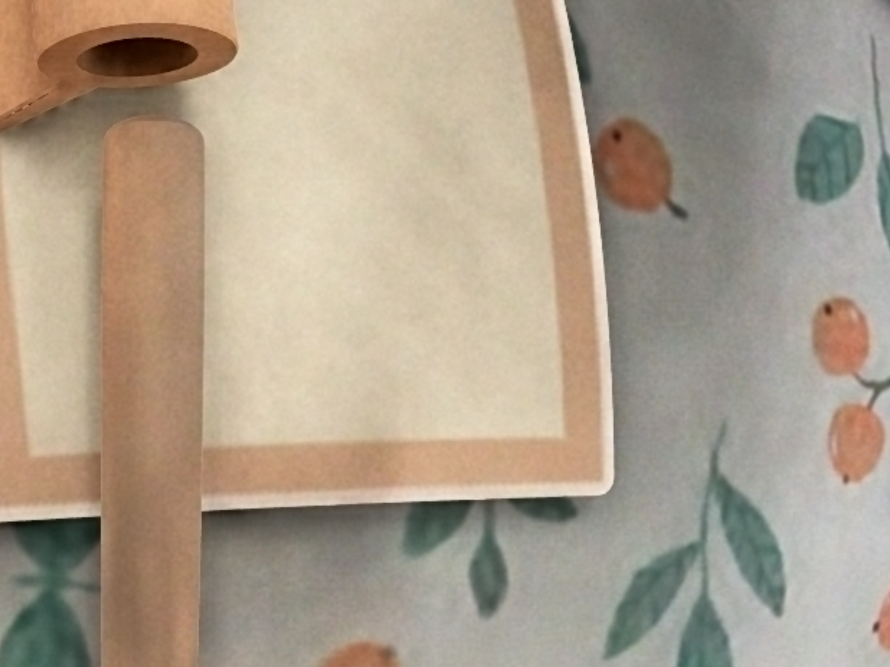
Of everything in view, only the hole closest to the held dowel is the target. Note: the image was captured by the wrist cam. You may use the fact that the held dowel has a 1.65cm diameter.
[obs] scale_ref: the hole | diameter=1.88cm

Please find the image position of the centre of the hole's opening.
(137, 58)
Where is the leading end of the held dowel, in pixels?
(154, 119)
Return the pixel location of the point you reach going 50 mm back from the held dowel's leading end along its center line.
(151, 418)
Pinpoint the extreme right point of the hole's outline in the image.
(198, 54)
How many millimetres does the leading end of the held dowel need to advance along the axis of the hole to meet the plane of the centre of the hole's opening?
8.0 mm
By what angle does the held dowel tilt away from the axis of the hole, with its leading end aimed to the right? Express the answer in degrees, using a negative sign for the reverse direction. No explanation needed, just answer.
+4
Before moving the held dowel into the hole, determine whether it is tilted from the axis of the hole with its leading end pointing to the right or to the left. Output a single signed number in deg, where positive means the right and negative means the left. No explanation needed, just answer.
+4
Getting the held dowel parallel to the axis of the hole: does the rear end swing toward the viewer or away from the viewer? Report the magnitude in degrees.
Away, 1°
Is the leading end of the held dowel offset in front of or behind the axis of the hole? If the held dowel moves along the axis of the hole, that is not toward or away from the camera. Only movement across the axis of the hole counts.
Behind
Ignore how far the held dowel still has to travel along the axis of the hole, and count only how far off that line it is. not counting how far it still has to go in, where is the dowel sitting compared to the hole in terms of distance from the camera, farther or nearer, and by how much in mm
farther, 8.7 mm
